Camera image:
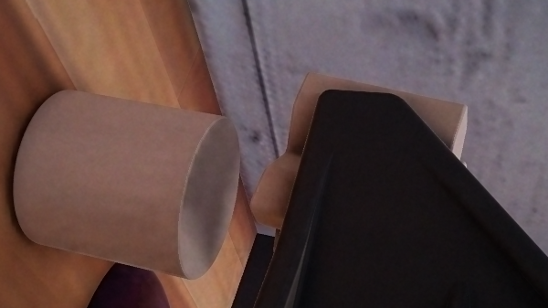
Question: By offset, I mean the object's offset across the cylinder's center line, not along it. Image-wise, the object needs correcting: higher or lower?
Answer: Lower
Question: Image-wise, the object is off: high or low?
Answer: High
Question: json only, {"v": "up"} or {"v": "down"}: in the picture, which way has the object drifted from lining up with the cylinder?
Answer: {"v": "up"}
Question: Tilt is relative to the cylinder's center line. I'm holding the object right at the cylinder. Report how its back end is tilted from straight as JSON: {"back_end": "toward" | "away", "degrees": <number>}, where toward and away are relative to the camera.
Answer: {"back_end": "toward", "degrees": 6}
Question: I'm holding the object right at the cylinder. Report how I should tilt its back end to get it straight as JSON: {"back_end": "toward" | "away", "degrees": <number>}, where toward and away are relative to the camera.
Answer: {"back_end": "away", "degrees": 6}
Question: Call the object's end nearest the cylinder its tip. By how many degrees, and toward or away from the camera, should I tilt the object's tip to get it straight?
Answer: 6 degrees, toward the camera.
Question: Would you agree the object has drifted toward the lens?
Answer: Yes
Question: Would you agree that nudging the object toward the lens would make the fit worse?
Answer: Yes
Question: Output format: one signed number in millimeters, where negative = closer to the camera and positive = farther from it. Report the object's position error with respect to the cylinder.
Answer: -2
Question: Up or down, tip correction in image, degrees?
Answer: Down 4°
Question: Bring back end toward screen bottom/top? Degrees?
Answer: Toward screen top, 4°
